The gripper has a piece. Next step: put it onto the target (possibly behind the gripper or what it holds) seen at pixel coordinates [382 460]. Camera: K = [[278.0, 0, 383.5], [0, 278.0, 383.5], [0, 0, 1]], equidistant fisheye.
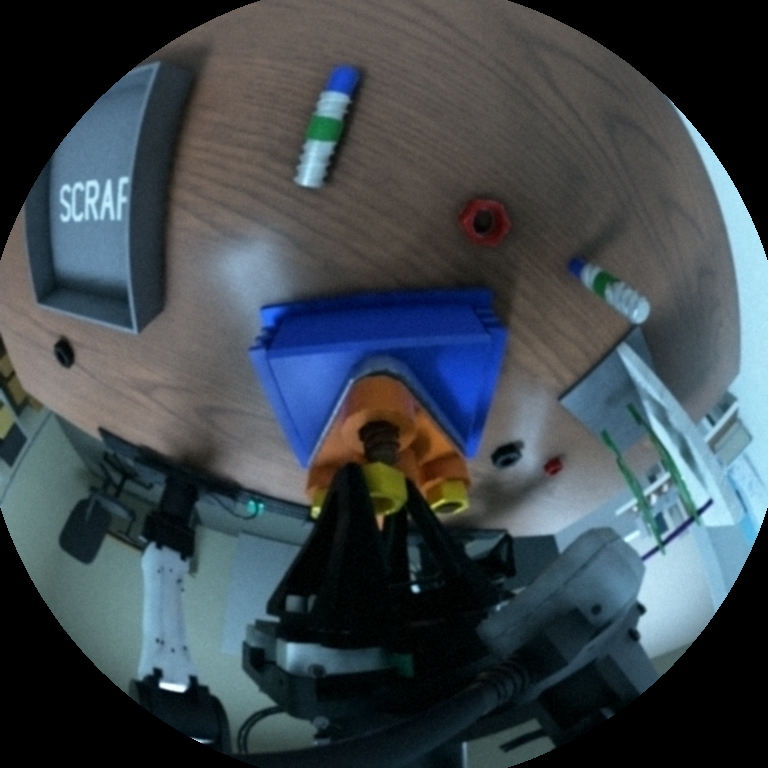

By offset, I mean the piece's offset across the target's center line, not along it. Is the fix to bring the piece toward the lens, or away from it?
Toward the lens, 6 mm.
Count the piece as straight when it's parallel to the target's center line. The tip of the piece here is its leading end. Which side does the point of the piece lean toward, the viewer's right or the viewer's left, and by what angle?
The viewer's left, 3°
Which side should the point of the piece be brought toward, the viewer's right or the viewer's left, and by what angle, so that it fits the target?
The viewer's right, 3°
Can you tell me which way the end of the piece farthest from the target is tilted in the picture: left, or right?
Right
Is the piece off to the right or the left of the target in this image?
The left
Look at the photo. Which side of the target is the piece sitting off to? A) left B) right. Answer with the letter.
A
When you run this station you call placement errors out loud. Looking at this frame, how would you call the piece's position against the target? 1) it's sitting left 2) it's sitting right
1
